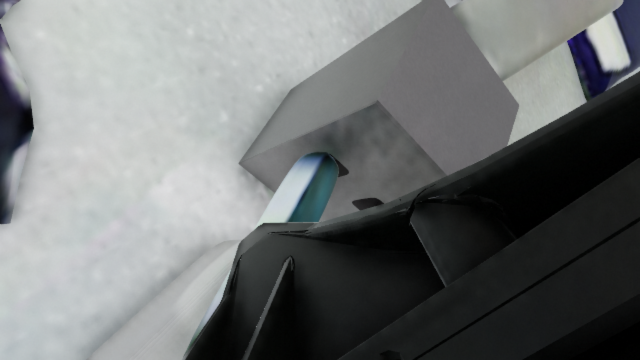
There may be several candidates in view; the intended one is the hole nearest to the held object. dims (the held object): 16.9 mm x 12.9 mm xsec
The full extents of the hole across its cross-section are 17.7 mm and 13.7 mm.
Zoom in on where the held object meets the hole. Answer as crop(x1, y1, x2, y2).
crop(250, 80, 420, 250)
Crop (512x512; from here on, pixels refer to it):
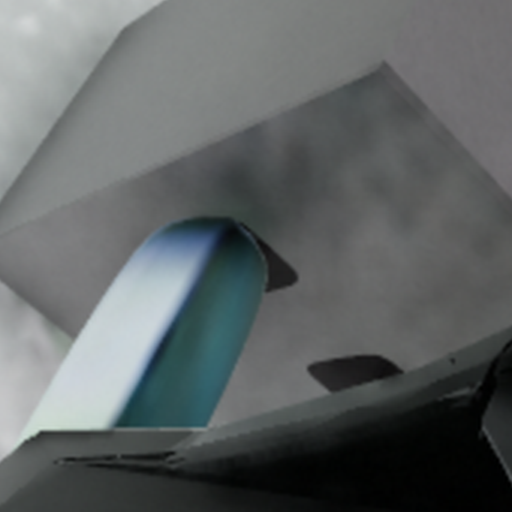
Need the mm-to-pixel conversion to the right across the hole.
7.7
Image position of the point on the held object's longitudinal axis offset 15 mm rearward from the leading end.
(169, 329)
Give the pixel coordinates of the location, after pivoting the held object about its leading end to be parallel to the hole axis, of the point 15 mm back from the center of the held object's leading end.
(166, 327)
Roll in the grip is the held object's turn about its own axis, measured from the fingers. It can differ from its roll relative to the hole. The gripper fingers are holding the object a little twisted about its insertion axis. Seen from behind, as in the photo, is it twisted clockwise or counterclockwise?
Clockwise
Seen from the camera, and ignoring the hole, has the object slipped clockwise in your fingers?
Yes
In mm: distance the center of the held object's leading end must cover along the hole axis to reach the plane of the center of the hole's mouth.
1.3 mm
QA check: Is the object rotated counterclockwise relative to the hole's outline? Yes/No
No
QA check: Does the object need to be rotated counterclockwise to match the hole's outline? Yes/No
Yes
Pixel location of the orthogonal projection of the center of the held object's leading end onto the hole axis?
(226, 268)
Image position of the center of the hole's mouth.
(230, 260)
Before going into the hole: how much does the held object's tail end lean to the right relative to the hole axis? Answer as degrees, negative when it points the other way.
1
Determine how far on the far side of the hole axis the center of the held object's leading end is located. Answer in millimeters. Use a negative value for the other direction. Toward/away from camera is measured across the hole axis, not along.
-7.9
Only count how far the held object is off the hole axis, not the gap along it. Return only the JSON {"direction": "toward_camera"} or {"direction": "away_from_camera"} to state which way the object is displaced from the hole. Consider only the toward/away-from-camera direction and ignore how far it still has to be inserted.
{"direction": "toward_camera"}
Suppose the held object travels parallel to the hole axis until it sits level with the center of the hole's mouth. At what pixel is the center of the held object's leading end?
(227, 223)
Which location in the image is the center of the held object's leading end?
(222, 231)
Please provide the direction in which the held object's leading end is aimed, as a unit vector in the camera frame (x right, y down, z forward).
[0.43, -0.80, 0.42]
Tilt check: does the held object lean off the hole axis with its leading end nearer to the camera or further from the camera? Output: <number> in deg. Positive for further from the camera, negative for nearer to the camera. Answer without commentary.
-1
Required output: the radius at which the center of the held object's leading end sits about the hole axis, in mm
8.4
